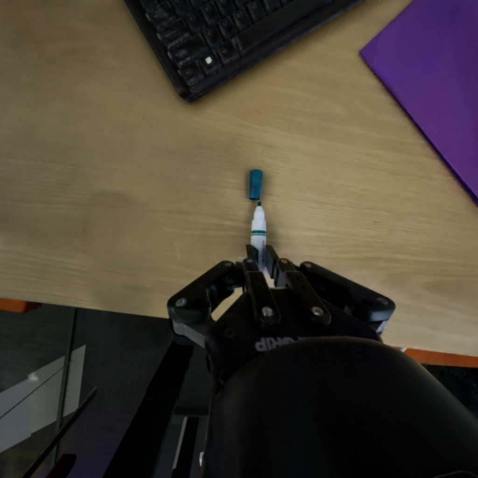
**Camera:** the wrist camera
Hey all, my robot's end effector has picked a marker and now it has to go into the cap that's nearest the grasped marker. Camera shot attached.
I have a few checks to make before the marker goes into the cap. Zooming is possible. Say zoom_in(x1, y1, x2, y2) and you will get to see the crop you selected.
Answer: zoom_in(240, 150, 340, 250)
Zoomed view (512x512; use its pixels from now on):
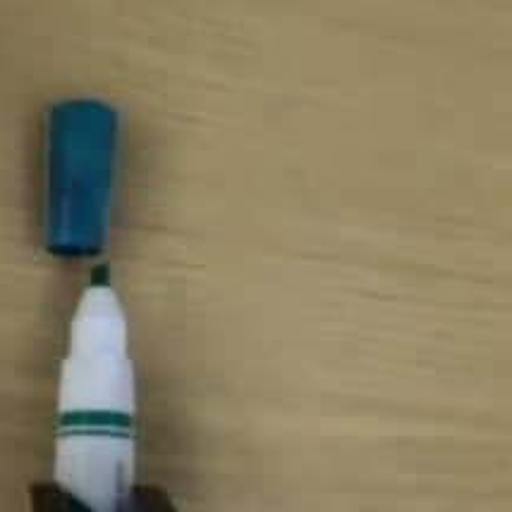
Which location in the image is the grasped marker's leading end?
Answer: [101, 261]
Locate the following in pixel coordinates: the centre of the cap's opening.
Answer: [74, 251]
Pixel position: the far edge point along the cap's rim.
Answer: [74, 257]
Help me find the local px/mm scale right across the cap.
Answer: 4.2
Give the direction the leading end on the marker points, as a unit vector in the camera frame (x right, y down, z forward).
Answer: [0.04, -0.99, 0.10]
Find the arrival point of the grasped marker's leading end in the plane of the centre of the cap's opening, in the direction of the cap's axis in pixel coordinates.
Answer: [102, 247]
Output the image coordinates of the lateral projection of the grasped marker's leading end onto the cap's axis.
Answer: [73, 264]
